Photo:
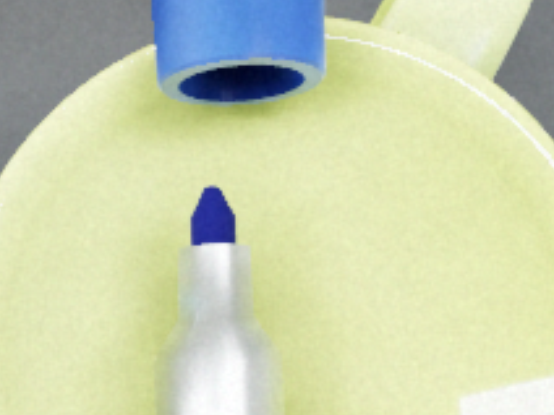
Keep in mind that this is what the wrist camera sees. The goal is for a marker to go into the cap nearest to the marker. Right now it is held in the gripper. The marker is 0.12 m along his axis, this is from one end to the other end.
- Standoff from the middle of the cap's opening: 11 mm
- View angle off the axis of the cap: 75 degrees
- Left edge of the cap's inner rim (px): (178,88)
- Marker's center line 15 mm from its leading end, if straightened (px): (219,333)
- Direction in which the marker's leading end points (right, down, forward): [-0.04, -1.00, -0.04]
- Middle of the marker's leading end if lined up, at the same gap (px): (245,188)

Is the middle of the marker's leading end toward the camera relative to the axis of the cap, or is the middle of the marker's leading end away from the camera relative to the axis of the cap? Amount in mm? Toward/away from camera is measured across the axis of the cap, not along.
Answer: 4 mm toward

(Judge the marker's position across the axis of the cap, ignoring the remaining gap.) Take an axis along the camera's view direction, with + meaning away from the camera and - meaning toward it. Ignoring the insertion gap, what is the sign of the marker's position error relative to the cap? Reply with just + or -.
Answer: -
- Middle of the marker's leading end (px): (211,184)

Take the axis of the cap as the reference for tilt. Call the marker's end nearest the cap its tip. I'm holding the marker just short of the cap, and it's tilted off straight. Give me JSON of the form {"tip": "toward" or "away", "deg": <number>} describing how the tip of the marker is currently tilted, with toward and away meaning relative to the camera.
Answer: {"tip": "away", "deg": 3}

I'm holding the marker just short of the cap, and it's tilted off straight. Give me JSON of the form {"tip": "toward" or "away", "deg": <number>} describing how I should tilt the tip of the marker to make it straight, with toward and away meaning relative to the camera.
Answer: {"tip": "toward", "deg": 3}
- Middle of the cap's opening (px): (241,84)
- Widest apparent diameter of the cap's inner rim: 126 px
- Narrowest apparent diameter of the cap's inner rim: 36 px
